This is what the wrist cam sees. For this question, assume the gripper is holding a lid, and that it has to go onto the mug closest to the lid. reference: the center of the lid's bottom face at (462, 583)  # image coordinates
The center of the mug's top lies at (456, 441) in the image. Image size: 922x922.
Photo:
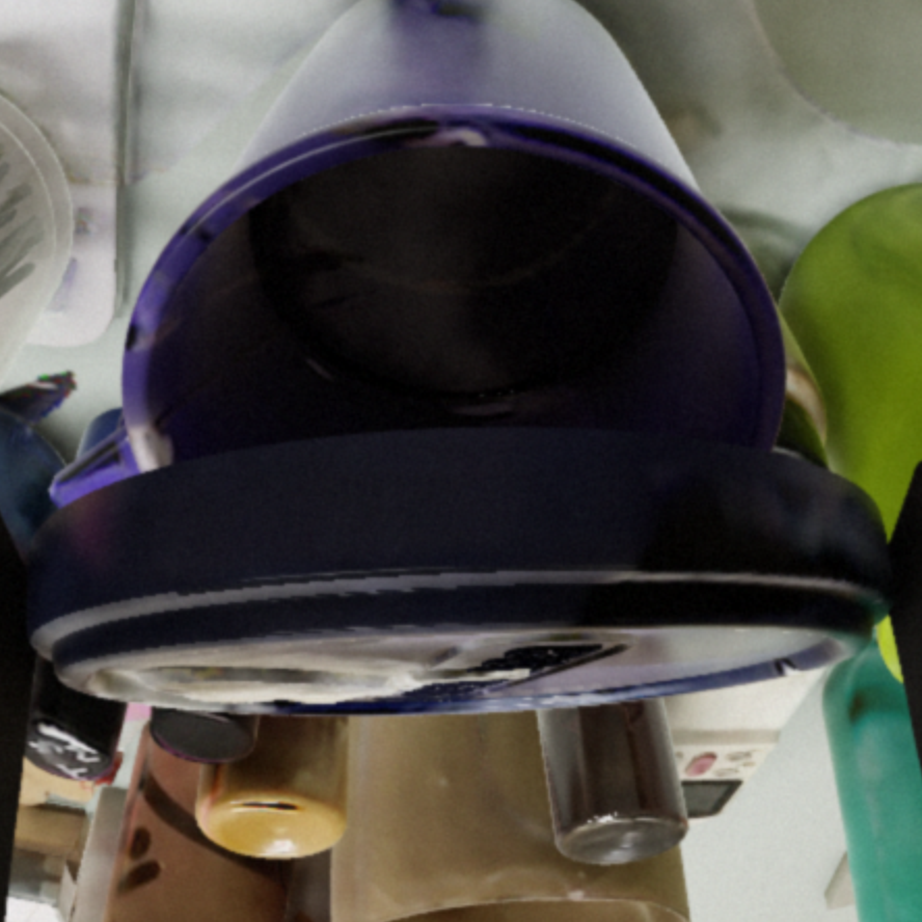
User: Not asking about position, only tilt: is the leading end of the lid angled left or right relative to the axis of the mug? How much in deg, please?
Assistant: left, 1°
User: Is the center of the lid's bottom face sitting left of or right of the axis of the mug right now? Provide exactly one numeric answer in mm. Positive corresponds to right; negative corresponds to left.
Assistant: 0.2
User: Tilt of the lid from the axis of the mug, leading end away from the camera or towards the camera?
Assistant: towards
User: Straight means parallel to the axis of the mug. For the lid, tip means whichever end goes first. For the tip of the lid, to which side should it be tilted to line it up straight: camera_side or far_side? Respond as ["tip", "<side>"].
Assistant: ["tip", "far_side"]
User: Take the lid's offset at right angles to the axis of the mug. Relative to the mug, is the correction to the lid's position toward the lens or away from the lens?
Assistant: Away from the lens
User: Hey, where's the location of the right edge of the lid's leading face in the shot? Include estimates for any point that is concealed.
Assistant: (853, 562)
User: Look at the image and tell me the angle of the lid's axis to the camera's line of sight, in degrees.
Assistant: 78°
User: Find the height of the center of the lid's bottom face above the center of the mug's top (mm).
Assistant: 23.9 mm
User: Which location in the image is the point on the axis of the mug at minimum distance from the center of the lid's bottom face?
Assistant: (461, 588)
